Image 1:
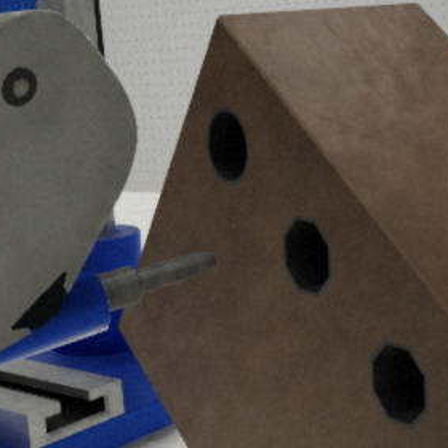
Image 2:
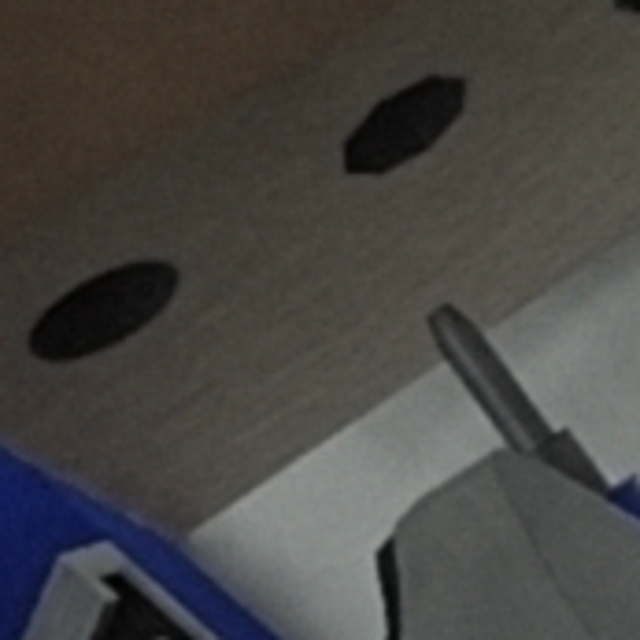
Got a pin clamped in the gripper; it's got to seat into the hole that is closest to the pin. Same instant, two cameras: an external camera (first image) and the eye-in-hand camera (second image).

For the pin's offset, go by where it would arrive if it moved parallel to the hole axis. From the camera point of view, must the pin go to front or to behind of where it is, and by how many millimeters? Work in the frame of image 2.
To front, 2.9 mm

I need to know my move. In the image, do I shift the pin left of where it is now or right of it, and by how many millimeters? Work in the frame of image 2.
Right of it, 7.6 mm

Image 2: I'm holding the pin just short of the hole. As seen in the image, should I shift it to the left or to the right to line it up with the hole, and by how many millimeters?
To the right, 7.6 mm

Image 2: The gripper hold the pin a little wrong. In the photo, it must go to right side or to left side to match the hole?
Right side

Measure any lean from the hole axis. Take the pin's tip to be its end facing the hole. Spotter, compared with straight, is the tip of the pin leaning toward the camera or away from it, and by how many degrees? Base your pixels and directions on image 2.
Toward the camera, 10°

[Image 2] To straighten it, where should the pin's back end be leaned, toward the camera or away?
It should be leaned toward the camera.
